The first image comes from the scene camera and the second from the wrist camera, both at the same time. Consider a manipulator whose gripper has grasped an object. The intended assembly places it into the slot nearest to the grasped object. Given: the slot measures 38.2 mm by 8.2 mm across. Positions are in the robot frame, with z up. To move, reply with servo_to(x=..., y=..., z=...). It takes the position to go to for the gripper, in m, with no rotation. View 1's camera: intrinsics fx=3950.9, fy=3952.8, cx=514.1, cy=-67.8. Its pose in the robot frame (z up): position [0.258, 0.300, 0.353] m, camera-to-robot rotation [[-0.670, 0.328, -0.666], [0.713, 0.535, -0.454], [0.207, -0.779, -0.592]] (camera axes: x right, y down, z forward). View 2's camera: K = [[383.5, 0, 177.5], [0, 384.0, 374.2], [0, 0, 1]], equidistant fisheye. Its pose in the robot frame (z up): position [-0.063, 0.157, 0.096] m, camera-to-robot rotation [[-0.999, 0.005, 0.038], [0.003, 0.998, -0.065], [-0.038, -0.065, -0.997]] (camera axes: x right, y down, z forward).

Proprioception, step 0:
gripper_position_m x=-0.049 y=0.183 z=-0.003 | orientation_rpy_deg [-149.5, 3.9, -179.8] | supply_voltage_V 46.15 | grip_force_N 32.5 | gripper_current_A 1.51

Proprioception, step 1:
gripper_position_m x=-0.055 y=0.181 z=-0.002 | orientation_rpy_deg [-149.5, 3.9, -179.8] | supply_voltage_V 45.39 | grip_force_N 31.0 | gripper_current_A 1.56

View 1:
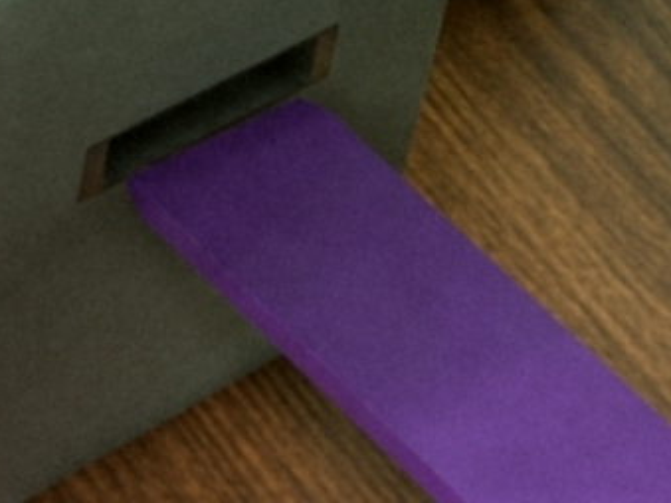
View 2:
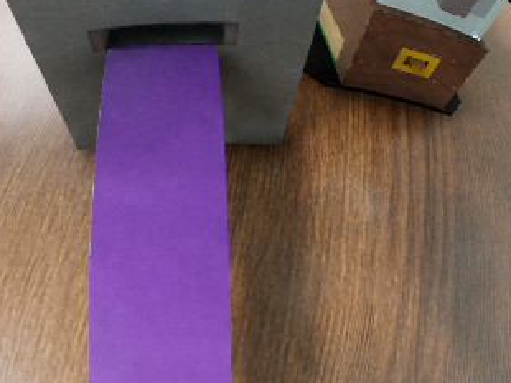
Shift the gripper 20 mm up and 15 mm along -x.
servo_to(x=-0.070, y=0.181, z=0.018)
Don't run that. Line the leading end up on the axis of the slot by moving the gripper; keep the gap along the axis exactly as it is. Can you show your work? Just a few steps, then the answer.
Now at x=-0.055 y=0.181 z=-0.002
Move by x=0.000 y=0.000 z=0.004
x: -0.055 + 0.000 = -0.055
y: 0.181 + 0.000 = 0.181
z: -0.002 + 0.004 = 0.002
Answer: servo_to(x=-0.055, y=0.181, z=0.002)
